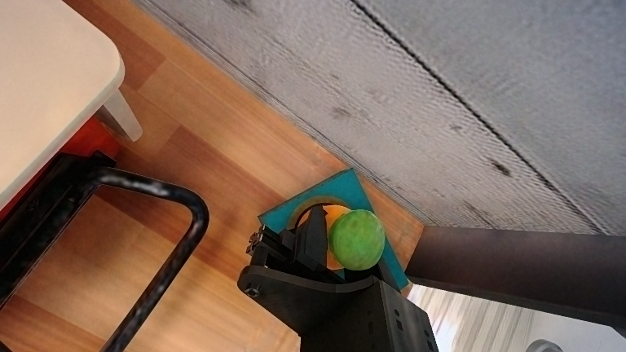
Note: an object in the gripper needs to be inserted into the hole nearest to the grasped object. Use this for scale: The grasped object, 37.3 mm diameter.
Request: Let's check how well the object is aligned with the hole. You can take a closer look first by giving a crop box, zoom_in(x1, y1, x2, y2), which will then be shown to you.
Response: zoom_in(260, 170, 390, 300)
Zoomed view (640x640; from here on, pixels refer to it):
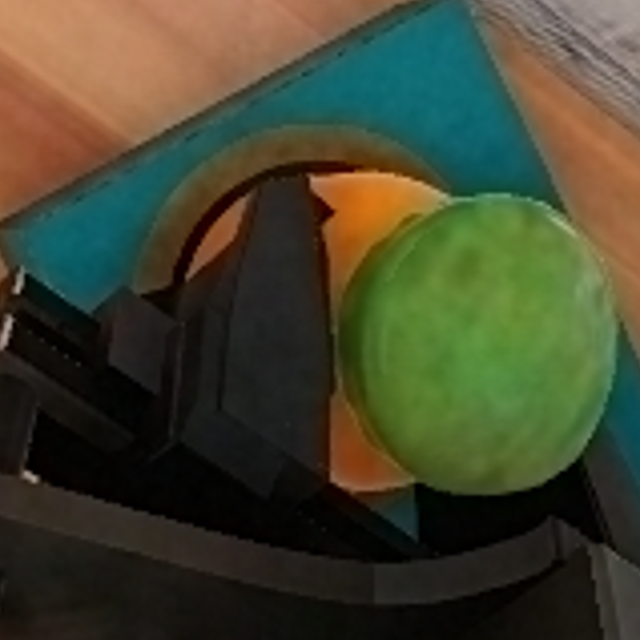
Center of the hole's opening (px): (319, 320)
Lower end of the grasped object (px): (308, 320)
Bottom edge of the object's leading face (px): (286, 467)
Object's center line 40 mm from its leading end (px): (488, 345)
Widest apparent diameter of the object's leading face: 292 px
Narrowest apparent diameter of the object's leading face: 253 px
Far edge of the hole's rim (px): (462, 344)
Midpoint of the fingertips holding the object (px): (372, 322)
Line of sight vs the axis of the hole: 23 deg
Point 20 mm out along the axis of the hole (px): (384, 331)
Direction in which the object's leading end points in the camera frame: [-0.45, 0.09, 0.89]
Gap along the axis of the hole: 2.0 mm
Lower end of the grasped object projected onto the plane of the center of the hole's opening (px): (302, 319)
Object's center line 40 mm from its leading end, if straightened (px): (453, 344)
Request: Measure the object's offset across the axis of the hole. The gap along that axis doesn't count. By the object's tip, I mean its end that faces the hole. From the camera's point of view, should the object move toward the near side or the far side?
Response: Toward the far side.
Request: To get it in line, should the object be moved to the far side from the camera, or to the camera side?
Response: To the far side from the camera, 2.3 mm.
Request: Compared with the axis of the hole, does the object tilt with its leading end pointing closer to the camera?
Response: Yes
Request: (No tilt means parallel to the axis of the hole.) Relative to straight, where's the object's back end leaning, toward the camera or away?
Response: It's leaning away from the camera.
